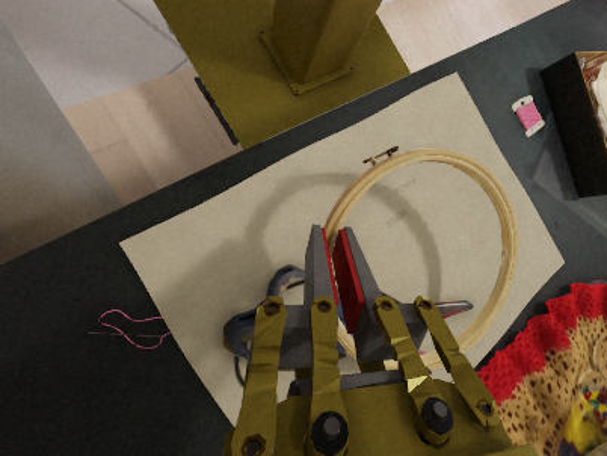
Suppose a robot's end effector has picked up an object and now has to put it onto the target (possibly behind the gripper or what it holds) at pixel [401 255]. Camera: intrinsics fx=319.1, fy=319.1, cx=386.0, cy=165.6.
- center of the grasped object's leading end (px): [422, 254]
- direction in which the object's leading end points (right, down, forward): [-0.38, -0.07, 0.92]
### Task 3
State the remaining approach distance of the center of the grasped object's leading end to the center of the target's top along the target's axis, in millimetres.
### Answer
Hard to tell at this size: roughly 43 to 73 mm. A closer look would settle it.
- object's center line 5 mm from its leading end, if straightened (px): [426, 255]
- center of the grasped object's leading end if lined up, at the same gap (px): [433, 259]
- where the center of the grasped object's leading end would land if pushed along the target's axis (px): [392, 251]
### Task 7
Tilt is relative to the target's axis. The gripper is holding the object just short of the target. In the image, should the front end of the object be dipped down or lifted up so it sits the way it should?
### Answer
down
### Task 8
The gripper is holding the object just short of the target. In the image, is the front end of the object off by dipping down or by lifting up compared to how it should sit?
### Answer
up
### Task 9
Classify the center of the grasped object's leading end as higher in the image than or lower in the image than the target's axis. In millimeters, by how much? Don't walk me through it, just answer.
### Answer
2.2 mm higher
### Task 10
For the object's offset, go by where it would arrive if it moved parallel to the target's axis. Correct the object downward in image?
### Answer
Yes
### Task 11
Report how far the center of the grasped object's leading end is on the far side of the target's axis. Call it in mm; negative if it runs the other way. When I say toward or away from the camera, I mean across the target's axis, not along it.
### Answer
-9.7
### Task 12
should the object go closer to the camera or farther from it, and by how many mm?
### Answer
farther from the camera, 9.7 mm
